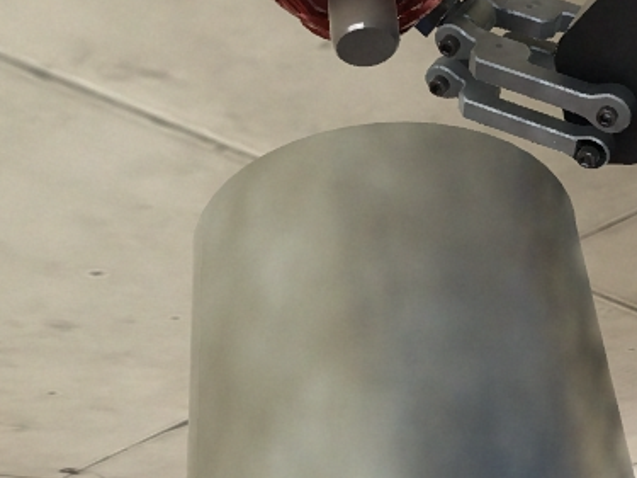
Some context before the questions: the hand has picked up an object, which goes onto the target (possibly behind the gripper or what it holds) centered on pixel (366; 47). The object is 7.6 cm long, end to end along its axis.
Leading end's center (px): [386, 252]
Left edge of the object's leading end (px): [197, 271]
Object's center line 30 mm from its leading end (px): [404, 429]
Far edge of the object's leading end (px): [395, 343]
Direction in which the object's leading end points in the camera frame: [-0.10, -0.85, 0.52]

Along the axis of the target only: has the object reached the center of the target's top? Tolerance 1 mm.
No
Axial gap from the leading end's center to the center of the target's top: 35.7 mm
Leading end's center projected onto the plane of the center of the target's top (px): [368, 66]

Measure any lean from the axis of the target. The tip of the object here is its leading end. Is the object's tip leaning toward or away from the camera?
It's leaning away from the camera.

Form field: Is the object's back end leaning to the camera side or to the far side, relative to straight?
The back end leans 8° to the camera side.

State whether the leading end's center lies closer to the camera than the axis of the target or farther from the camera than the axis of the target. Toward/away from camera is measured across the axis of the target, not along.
Farther

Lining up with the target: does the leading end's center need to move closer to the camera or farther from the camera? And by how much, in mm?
Closer, 5.1 mm
